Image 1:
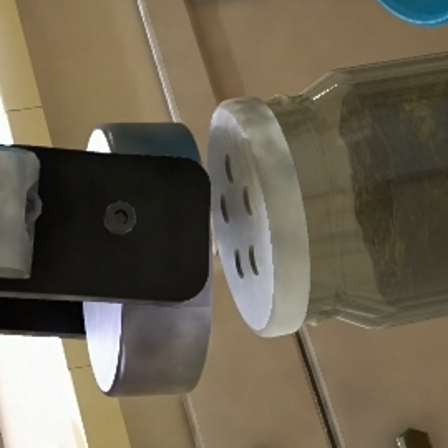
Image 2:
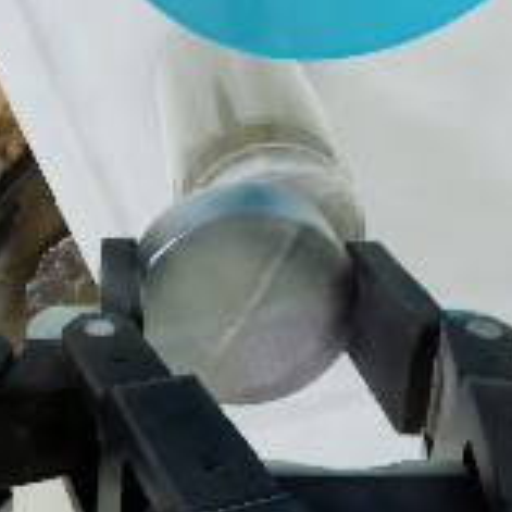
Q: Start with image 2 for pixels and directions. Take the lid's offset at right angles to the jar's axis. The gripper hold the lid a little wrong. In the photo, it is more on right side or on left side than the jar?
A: Left side

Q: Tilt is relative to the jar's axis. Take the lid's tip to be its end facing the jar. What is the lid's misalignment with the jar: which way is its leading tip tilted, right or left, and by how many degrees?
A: Left, 3 degrees

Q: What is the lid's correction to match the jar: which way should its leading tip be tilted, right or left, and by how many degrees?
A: Right, 3 degrees

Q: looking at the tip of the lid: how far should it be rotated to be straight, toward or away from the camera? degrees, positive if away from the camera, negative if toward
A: -8°

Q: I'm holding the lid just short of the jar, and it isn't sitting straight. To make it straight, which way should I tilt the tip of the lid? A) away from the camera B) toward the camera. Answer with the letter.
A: B
